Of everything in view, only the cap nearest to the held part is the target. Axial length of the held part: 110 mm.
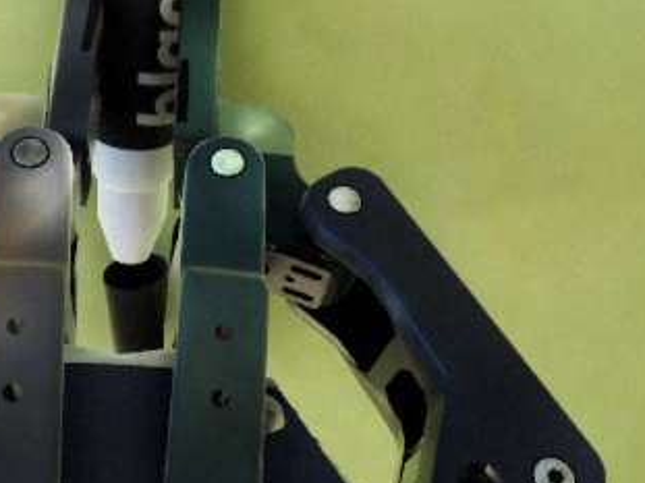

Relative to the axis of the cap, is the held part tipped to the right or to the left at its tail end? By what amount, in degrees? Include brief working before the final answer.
Leading end at (130, 253)
50 mm back along its center line: (139, 23)
If it were straight, that would be at (78, 25)
The difference has a component of 59.8 px to the right
At about 5.43 px/mm, that's 59.8 / 5.43 = 11.0 mm
Its tail end leans asin(11.0 / 50) = 13° that way, so its leading end points to the left
Answer: 13° right
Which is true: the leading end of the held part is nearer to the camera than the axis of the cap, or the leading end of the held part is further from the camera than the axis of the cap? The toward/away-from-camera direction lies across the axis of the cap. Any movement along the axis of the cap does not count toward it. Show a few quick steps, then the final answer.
Leading end at (130, 253), cap at (135, 271)
Gap along the axis ≈ 6.0 mm
Pushed straight in, it lands at (135, 276)
Its miss has a component of 5.1 px nearer to the camera
Scale that way ≈ 2.39 px/mm
Offset = 5.1 / 2.39 = 2.1 mm
Answer: Nearer
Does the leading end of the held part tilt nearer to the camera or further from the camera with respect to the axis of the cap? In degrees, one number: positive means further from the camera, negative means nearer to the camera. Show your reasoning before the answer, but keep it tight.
If it were straight, the held part would be seen about 60° from end-on
It's seen about 58° from end-on
Its tail end leans 60 - 58 = 2° nearer to the camera, so its leading end points further from the camera
Answer: 2
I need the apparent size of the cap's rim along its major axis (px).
66
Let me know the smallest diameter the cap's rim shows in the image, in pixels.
35
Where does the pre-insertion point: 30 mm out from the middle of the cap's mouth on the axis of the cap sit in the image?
(107, 149)
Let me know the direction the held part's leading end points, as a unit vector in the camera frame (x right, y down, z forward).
[-0.06, 0.82, 0.57]
